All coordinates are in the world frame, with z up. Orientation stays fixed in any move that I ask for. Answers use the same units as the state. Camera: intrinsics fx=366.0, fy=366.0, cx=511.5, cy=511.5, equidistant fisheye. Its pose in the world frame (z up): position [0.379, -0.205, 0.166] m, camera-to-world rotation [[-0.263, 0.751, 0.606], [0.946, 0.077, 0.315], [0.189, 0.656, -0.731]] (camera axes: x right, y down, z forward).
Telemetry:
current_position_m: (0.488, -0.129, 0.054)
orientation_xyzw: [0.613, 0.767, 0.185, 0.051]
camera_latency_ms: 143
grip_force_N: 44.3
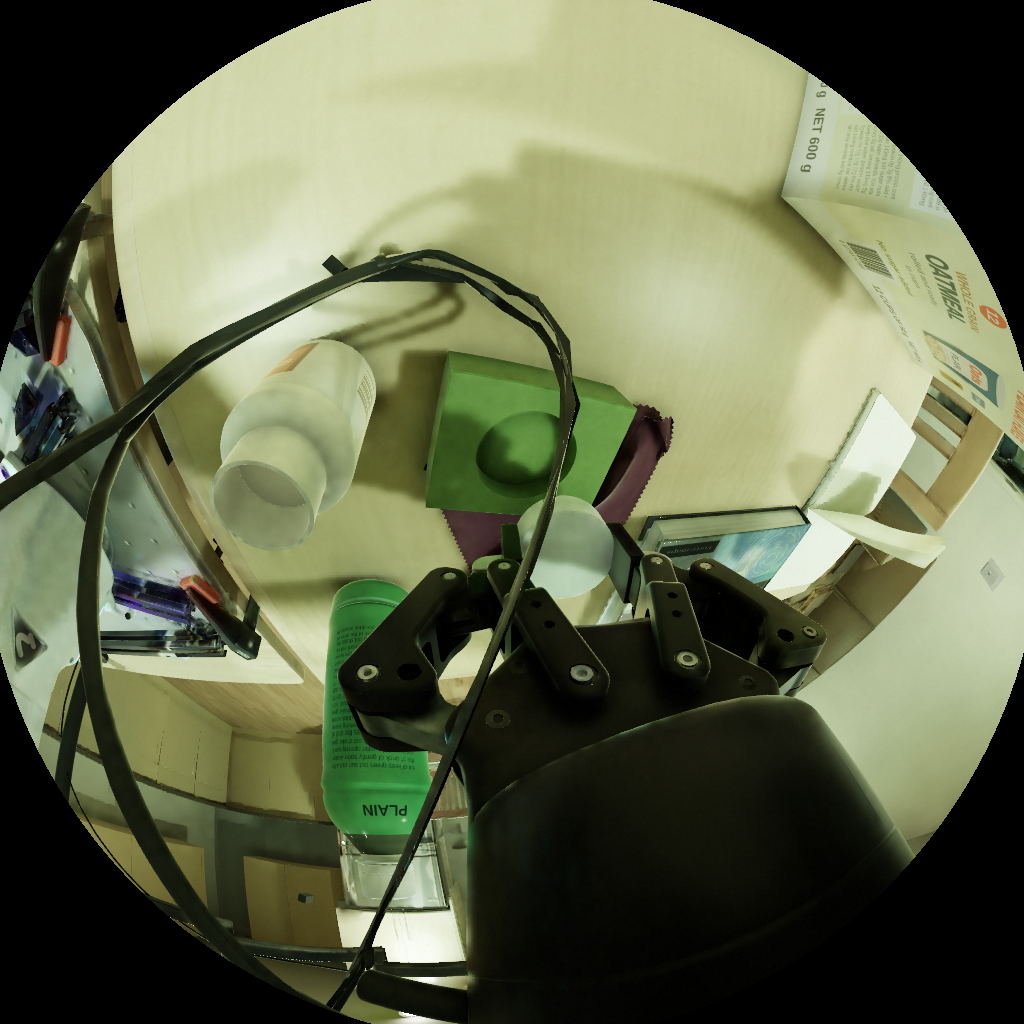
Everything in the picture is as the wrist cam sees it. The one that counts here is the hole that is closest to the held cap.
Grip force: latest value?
44.3 N
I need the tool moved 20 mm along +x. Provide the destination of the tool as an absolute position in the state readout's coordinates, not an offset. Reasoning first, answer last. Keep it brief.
Now at (0.488, -0.129, 0.054)
Move by (0.020, 0.000, 0.000)
x: 0.488 + 0.020 = 0.508
y: -0.129 + 0.000 = -0.129
z: 0.054 + 0.000 = 0.054
Final answer: (0.508, -0.129, 0.054)
